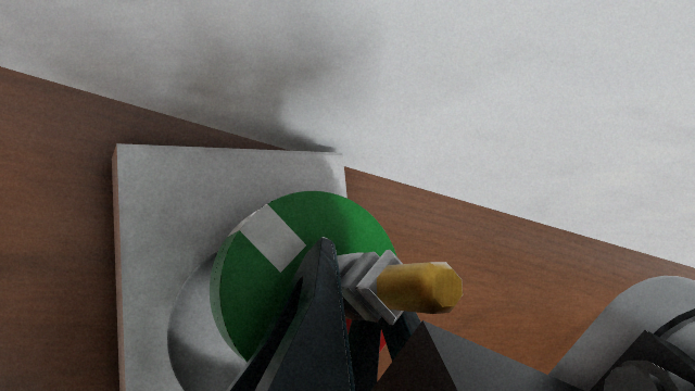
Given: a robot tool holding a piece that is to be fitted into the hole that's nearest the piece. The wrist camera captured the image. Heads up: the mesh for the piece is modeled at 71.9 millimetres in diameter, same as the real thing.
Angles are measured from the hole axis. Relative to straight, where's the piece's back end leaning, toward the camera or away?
It's leaning toward the camera.
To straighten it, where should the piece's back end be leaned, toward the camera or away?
It should be leaned away from the camera.
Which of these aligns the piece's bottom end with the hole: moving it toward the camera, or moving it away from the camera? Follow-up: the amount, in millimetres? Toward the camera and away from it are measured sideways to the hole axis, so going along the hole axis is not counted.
7.4 mm toward
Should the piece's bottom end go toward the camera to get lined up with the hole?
Yes
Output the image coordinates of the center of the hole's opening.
(258,325)
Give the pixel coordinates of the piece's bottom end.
(296,284)
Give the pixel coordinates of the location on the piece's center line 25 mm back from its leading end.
(316,285)
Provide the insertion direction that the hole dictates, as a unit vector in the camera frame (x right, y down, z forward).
[-0.53, 0.15, 0.83]
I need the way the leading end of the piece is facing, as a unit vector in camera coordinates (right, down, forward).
[-0.41, 0.18, 0.89]
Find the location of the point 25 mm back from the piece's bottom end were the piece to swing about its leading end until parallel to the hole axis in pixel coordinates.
(324,286)
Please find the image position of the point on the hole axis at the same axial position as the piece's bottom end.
(271,329)
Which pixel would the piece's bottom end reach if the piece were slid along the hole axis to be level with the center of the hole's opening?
(282,284)
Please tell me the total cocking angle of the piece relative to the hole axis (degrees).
8
